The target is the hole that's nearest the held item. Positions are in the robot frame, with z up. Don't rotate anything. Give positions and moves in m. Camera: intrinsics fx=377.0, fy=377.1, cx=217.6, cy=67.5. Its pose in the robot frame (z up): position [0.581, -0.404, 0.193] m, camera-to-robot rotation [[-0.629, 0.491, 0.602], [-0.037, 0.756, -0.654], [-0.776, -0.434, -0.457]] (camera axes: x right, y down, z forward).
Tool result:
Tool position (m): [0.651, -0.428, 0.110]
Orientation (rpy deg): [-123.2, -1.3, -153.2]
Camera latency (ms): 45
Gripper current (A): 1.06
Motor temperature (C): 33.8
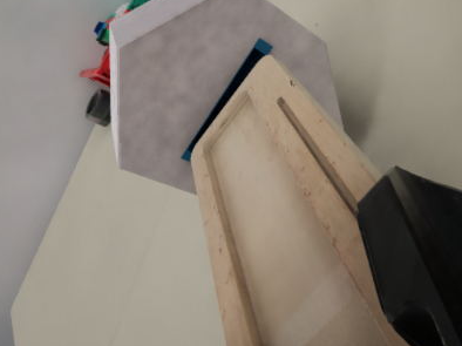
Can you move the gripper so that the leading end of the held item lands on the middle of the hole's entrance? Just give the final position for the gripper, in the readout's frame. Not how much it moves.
[0.662, -0.439, 0.105]
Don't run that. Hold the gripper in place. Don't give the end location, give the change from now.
[0.000, 0.000, 0.000]
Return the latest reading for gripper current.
1.06 A
